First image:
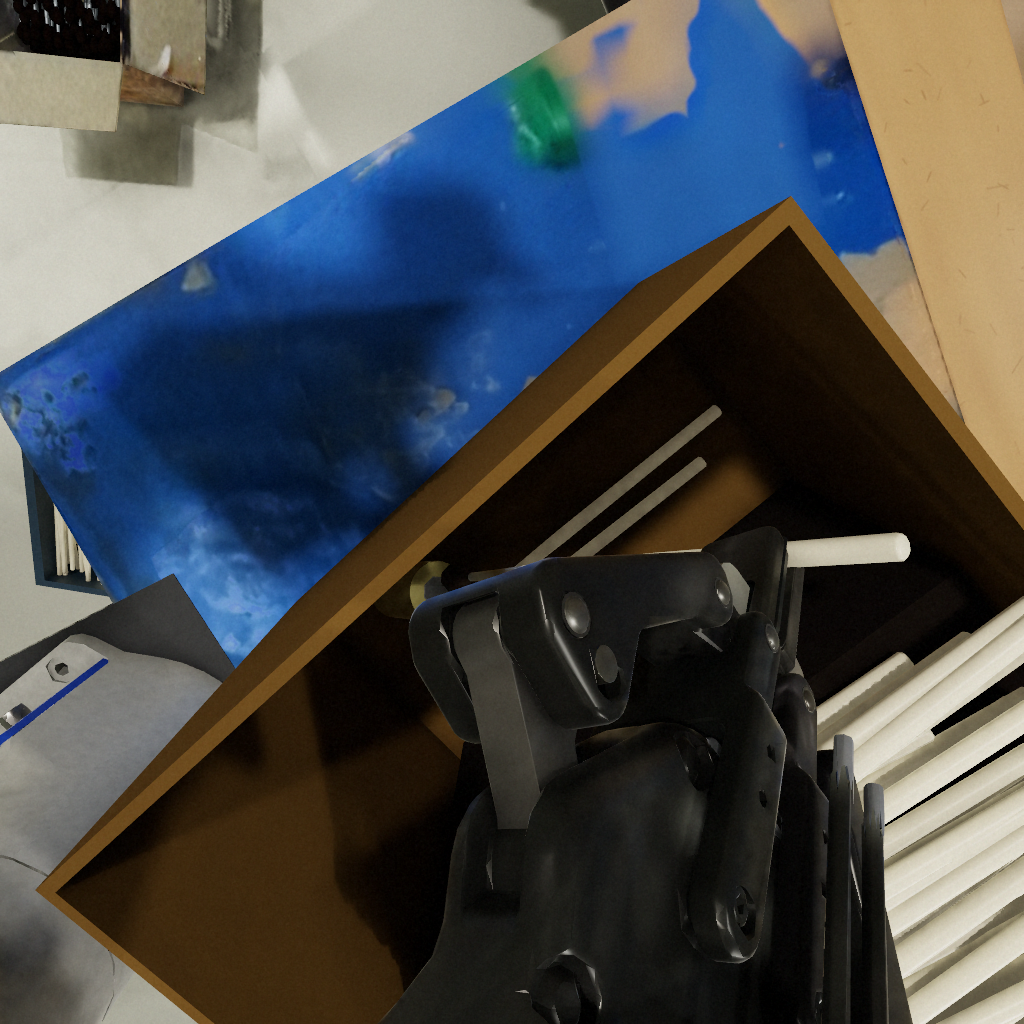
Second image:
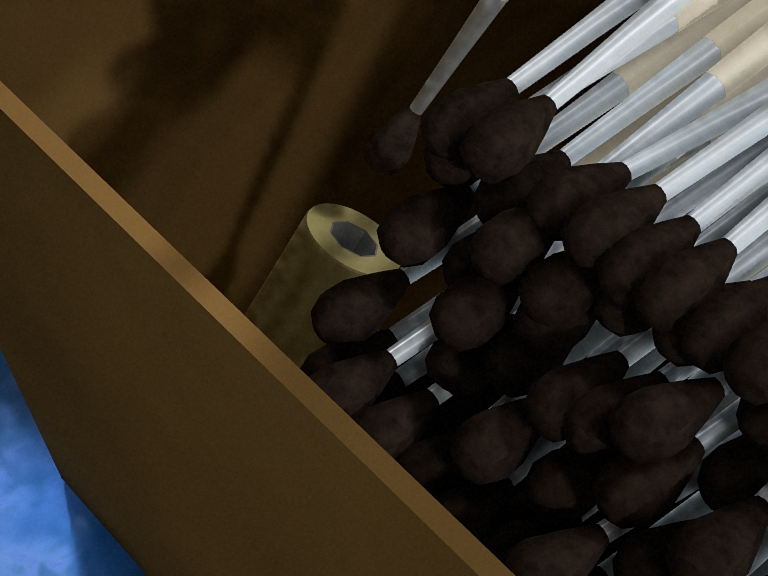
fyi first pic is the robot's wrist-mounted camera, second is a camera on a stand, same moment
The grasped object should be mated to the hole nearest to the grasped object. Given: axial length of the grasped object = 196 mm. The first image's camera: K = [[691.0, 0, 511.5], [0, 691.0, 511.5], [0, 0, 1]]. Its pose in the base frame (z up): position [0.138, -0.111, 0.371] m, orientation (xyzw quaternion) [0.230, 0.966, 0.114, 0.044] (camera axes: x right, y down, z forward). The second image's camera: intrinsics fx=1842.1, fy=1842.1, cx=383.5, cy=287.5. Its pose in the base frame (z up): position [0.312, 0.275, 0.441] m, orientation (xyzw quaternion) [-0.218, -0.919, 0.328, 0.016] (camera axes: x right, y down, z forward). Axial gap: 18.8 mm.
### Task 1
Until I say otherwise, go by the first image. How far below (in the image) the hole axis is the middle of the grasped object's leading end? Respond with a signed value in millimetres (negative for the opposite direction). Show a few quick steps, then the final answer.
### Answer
Leading end at (447, 578), hole at (437, 591)
Gap along the axis ≈ 18.8 mm
Pushed straight in, it lands at (429, 578)
Its miss has a component of 12.6 px up in the image
Scale that way ≈ 2.14 px/mm
Offset = 12.6 / 2.14 = 5.9 mm
Answer: -5.9
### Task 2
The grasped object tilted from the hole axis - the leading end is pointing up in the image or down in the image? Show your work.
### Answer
Leading end at (447, 578)
50 mm back along its center line: (513, 574)
If it were straight, that would be at (506, 578)
The difference has a component of 4.8 px up in the image
At about 2.61 px/mm, that's 4.8 / 2.61 = 1.8 mm
Its rear end leans asin(1.8 / 50) = 2° that way, so its leading end points down in the image
Answer: Down
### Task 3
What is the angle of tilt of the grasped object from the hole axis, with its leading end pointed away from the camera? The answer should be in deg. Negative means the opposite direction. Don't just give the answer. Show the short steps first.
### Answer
Leading end at (447, 578)
50 mm back along its center line: (513, 574)
If it were straight, that would be at (506, 578)
The difference has a component of 6.6 px farther from the camera
At about 2.21 px/mm, that's 6.6 / 2.21 = 3.0 mm
Its rear end leans asin(3.0 / 50) = 3° that way, so its leading end points closer to the camera
Answer: -3
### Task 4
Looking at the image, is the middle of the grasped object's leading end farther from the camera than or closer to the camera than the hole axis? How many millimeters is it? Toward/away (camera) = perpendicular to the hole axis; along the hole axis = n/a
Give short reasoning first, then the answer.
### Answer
The first image: leading end at (447, 578), hole at (437, 591)
The second image: leading end at (375, 167), hole at (354, 238)
Let g be the gap along the axis, d the offset away from the first image's camera, and s the offset downward in the first image
s ≈ -5.9 mm
In the first image it looks 4.2 mm out along the axis: 0.44 g + 0.9 d + 0.02 s = 4.2
In the second image it looks 18.8 mm out along the axis: 0.87 g + 0.09 d - 0.49 s = 18.8
Solving: g = 18.7 mm, d = -4.4 mm
Answer: 4.4 mm closer
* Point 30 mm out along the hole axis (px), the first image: (468, 592)
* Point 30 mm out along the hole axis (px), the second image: (408, 153)
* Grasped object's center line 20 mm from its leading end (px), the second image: (415, 110)
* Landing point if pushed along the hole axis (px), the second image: (342, 220)
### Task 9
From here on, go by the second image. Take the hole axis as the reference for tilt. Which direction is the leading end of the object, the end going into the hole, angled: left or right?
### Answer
left
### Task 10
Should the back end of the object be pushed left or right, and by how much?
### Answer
Left, 3°
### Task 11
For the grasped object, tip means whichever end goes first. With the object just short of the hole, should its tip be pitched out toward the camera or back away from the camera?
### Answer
Back away from the camera
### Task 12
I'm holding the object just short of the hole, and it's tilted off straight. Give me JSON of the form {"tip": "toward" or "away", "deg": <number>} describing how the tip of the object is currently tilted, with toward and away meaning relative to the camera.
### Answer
{"tip": "toward", "deg": 3}
